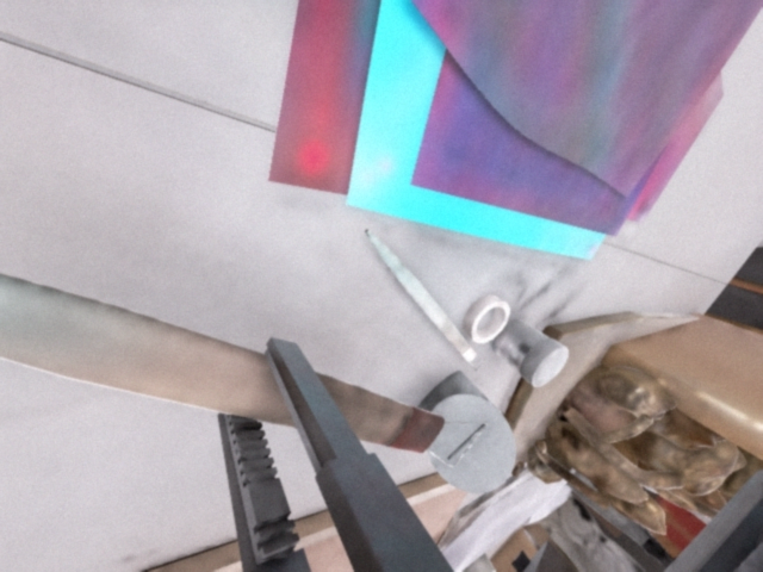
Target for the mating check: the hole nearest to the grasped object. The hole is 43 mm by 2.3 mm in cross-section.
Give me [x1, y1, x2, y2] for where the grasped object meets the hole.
[280, 102, 750, 572]
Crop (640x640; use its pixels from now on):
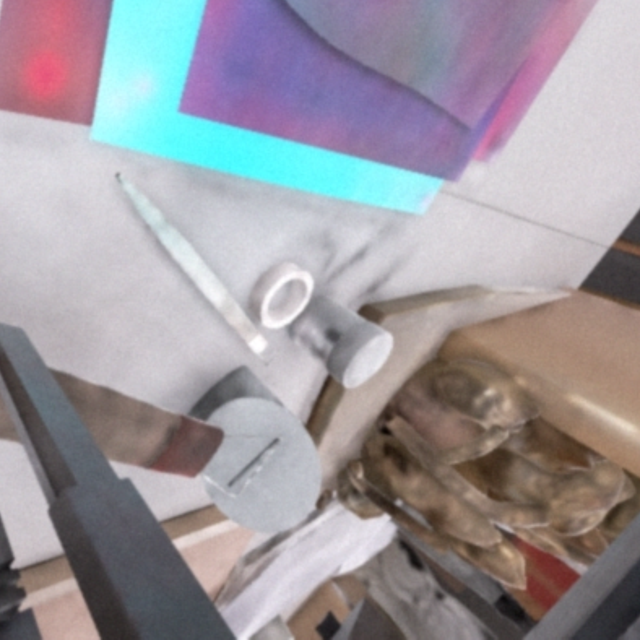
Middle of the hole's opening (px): (255, 461)
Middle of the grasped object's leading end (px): (259, 467)
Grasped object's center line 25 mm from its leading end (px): (233, 459)
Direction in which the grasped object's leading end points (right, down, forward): [0.70, 0.47, 0.54]
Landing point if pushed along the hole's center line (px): (261, 462)
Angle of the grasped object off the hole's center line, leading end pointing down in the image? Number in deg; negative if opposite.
13
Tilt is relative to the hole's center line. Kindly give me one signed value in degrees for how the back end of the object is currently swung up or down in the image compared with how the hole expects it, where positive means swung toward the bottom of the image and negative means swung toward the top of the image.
-13°
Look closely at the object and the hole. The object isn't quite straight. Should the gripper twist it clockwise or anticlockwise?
clockwise
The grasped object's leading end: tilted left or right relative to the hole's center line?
Right
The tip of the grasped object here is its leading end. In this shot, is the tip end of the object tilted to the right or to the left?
It's tilted to the right.
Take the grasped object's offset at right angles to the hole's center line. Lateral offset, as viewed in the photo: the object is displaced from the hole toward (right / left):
Right
